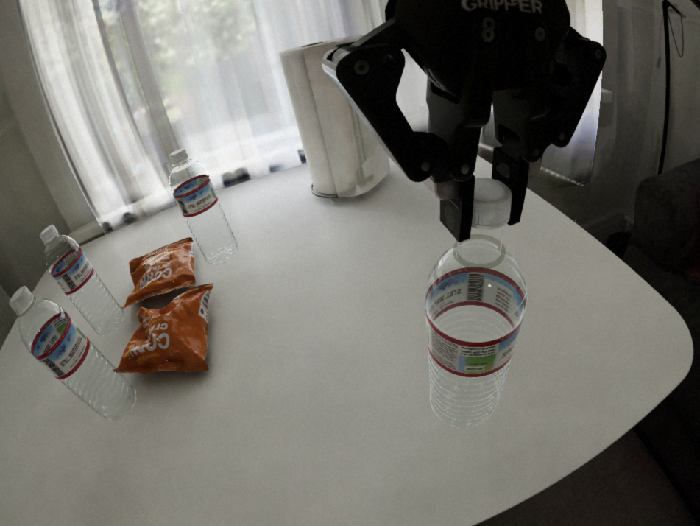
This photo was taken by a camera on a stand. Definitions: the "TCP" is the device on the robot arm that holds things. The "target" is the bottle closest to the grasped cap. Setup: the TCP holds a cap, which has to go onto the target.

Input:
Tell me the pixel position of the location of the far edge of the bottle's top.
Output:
(480, 233)
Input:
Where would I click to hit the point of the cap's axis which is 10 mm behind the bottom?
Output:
(484, 197)
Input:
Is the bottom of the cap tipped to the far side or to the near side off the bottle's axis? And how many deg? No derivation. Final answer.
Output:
Far side, 2°
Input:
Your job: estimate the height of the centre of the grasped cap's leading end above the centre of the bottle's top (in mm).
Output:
18.6 mm
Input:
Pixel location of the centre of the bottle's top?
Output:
(479, 249)
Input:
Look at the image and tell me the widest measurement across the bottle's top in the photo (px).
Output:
53 px
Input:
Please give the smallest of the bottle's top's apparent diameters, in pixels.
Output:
33 px
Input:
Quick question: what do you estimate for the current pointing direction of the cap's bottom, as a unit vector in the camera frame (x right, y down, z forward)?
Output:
[0.14, 0.76, 0.64]
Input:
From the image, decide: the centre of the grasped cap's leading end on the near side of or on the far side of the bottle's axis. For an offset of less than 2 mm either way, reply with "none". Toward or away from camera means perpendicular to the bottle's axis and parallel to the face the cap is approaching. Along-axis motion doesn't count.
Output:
Far side
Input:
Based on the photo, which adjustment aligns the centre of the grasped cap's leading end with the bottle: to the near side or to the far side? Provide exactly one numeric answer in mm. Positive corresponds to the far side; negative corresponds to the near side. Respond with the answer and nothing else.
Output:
-7.2
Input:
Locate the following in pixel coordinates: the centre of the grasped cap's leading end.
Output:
(483, 213)
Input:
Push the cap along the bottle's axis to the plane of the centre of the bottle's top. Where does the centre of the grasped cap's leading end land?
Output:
(482, 241)
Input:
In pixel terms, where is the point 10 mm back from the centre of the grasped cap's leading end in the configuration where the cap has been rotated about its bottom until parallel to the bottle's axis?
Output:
(484, 197)
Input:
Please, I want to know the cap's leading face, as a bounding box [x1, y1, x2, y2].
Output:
[457, 199, 509, 229]
